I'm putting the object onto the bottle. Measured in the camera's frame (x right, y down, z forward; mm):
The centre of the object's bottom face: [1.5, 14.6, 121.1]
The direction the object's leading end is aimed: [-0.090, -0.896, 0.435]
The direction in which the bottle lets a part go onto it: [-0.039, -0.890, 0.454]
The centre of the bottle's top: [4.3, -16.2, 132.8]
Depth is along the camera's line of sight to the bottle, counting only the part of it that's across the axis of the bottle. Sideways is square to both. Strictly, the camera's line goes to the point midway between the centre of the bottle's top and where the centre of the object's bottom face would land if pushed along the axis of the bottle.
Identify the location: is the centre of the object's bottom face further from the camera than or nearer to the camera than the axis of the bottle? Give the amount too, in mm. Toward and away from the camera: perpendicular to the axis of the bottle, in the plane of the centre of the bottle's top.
further, 3.4 mm
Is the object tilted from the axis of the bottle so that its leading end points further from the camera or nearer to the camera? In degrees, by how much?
nearer, 1°
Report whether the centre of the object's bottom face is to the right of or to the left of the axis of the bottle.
left
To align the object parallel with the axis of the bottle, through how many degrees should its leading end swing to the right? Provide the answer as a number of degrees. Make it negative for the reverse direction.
3
